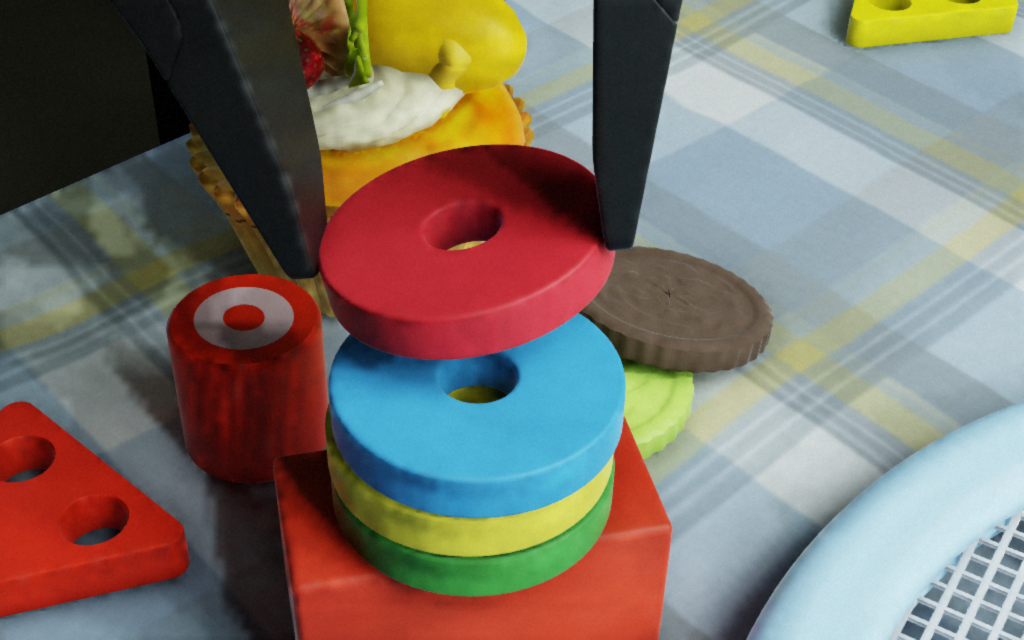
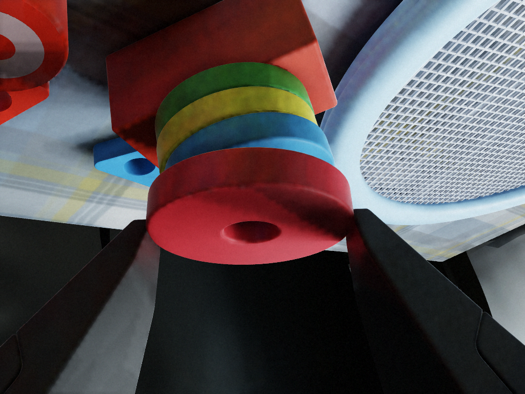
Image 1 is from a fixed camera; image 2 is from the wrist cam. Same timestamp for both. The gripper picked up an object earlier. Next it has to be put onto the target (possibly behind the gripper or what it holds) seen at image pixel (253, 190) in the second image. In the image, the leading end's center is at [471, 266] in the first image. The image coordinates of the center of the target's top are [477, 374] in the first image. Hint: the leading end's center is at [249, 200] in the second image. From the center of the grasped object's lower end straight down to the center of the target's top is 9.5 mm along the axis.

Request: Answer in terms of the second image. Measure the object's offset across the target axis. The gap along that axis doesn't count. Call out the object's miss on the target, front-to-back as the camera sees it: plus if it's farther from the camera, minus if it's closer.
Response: -13.8 mm
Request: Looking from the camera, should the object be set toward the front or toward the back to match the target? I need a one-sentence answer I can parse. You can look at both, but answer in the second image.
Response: It should be set toward the back.
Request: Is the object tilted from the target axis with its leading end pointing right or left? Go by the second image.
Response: right
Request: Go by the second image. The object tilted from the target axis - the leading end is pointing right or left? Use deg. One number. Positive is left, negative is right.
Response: -11
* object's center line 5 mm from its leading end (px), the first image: [465, 239]
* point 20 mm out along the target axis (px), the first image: [478, 265]
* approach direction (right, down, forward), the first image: [-0.02, 0.78, 0.62]
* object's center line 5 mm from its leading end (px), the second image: [250, 220]
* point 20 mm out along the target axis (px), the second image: [271, 262]
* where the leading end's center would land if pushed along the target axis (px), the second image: [241, 164]
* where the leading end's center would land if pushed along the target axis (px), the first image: [471, 315]
